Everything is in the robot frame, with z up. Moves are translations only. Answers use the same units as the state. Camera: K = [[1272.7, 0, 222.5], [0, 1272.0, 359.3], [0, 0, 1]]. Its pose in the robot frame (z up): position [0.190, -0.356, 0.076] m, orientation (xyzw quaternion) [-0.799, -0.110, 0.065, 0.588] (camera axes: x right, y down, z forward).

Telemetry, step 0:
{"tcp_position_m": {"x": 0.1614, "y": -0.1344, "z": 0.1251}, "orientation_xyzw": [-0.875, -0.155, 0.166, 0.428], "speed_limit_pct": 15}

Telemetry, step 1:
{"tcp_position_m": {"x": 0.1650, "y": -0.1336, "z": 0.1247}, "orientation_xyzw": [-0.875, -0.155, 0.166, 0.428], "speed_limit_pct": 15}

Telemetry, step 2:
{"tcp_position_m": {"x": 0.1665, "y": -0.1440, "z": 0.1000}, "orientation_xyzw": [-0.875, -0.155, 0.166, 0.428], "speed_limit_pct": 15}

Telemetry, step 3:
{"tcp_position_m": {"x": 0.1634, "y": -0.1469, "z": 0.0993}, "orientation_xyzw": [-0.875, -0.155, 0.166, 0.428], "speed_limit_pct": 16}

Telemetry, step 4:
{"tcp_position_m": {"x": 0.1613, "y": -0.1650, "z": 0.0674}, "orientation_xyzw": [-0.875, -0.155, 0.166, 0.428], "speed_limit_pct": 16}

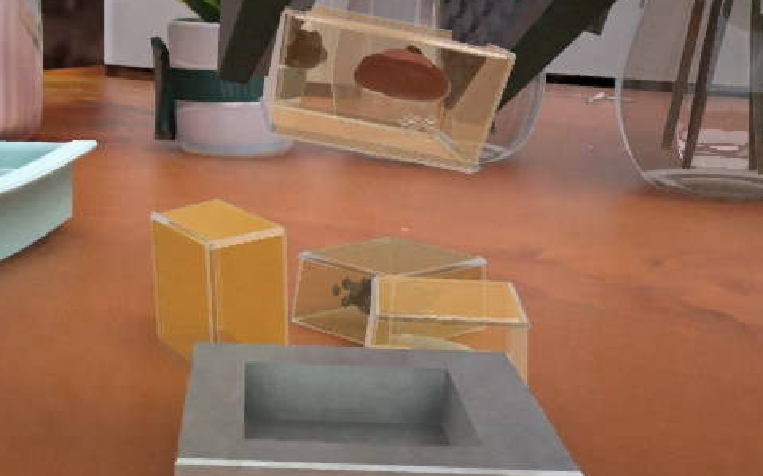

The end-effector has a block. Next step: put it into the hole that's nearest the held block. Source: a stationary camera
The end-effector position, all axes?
{"x": 0.1613, "y": -0.1650, "z": 0.0674}

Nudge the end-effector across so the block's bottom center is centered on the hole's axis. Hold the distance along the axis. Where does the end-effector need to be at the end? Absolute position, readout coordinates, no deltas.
{"x": 0.1630, "y": -0.1683, "z": 0.0674}

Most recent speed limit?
16%

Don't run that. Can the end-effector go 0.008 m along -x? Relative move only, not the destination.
{"x": -0.0080, "y": 0.0000, "z": 0.0000}
